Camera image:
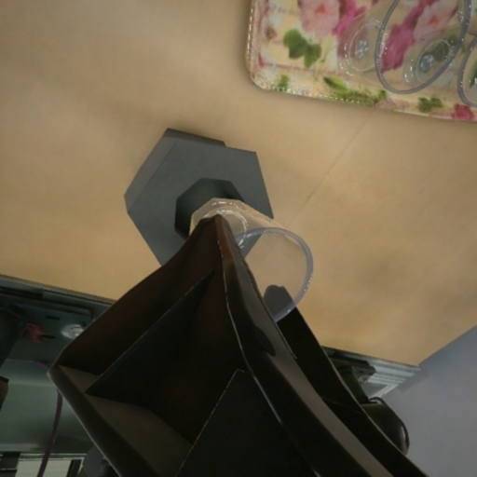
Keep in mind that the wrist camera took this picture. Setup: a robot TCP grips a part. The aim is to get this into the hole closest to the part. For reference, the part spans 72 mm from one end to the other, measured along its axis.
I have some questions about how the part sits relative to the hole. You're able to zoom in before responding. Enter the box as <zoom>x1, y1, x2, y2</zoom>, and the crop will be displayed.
<zoom>130, 160, 310, 340</zoom>
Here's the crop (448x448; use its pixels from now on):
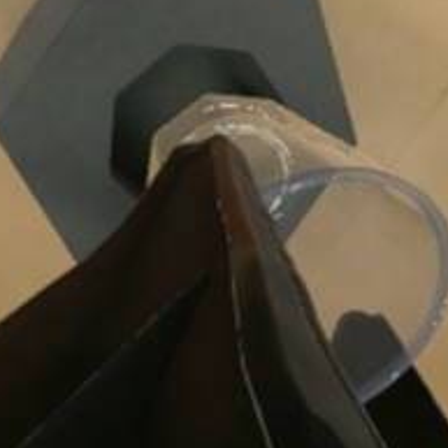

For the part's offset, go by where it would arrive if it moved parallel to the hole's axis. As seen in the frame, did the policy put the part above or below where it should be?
Below

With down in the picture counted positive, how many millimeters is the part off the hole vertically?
8 mm

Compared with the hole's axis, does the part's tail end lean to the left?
yes

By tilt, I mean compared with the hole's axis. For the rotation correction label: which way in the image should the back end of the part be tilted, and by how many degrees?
Right, 7°

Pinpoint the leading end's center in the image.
(224, 167)

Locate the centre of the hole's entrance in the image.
(202, 138)

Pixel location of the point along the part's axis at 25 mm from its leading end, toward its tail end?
(249, 205)

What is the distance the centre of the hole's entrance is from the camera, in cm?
18.2 cm

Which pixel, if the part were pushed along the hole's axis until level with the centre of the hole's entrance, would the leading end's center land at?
(215, 159)

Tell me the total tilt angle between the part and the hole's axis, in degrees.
8
